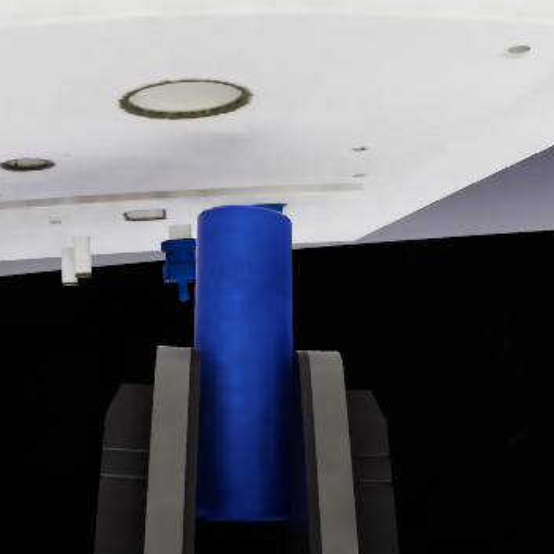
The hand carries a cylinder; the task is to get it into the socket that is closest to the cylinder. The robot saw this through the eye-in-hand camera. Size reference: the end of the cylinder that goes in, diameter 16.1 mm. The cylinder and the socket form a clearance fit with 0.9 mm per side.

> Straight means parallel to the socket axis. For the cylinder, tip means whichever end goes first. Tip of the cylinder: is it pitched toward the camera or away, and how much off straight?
Away, 9°
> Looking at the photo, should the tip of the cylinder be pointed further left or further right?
It should be pointed further left.
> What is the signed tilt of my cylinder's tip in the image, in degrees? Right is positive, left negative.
4°
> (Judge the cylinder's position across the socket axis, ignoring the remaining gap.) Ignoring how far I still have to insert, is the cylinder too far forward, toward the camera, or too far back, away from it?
It's too far back.
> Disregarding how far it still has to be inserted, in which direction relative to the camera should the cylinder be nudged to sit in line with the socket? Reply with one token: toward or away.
toward
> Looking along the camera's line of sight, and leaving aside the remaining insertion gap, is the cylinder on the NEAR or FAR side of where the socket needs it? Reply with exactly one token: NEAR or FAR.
FAR
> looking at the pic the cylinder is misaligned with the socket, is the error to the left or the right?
to the right
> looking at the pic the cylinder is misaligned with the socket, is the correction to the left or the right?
to the left
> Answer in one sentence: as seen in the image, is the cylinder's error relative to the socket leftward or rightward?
Its error is rightward.
